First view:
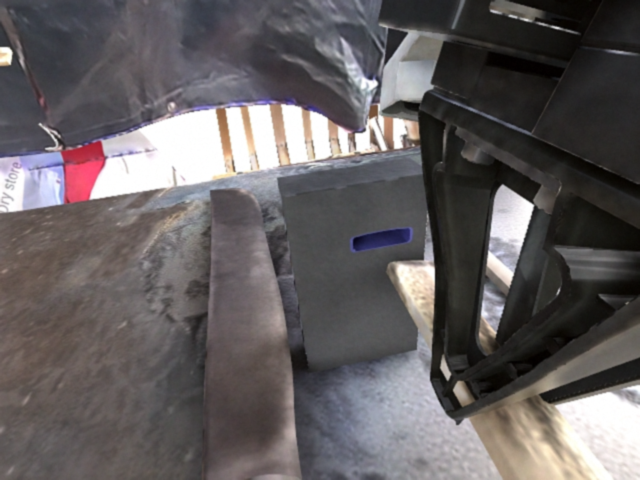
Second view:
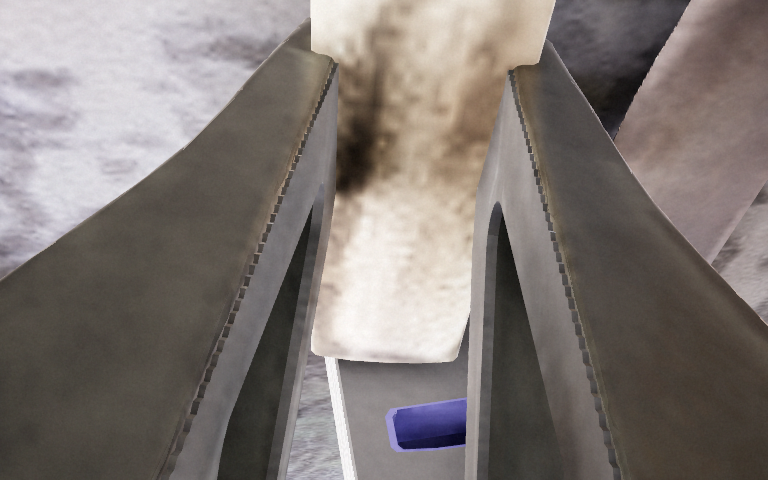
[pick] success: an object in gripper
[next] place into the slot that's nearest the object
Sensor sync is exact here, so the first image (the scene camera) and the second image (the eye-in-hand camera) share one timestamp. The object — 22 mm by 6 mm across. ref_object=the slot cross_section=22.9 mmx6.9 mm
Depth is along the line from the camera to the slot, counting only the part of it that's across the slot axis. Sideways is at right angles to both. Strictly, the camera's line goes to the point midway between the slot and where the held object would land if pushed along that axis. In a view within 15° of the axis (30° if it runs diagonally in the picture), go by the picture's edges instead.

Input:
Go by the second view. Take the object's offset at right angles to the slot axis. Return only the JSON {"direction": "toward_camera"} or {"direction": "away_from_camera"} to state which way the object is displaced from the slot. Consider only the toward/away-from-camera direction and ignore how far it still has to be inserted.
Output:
{"direction": "away_from_camera"}
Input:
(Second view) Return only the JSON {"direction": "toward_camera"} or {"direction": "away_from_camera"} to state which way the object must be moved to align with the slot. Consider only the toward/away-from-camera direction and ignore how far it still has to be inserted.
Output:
{"direction": "toward_camera"}
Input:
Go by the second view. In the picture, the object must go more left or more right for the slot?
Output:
More right
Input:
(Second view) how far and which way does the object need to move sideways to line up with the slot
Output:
15 mm right
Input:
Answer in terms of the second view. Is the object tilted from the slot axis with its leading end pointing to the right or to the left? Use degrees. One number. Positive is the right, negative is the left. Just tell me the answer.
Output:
+1
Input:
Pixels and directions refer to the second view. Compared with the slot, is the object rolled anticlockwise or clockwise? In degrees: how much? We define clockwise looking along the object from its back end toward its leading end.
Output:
Clockwise, 12 deg
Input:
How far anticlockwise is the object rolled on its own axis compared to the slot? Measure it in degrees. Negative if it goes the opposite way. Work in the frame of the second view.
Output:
-12
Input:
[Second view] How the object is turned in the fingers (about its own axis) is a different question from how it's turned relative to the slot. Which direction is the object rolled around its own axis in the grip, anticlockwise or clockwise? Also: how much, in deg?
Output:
Anticlockwise, 3 deg
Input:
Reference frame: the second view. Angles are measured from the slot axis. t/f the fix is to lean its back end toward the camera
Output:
true
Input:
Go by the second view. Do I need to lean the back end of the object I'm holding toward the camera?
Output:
Yes.
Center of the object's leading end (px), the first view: (413, 266)
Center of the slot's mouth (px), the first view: (381, 239)
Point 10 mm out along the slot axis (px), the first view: (391, 252)
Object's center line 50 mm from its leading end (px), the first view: (487, 375)
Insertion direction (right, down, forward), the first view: [-0.18, -0.49, 0.85]
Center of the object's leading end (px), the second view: (384, 344)
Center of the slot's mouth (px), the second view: (469, 421)
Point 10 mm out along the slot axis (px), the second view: (480, 395)
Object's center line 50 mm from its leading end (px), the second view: (414, 120)
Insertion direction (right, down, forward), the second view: [-0.07, 0.53, 0.85]
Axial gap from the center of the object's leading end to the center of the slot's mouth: 5 mm
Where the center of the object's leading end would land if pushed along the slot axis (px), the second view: (382, 358)
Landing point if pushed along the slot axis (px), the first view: (408, 260)
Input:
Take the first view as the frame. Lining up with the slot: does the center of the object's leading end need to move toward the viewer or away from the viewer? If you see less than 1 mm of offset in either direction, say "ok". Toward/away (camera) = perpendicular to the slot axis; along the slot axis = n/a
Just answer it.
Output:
Toward
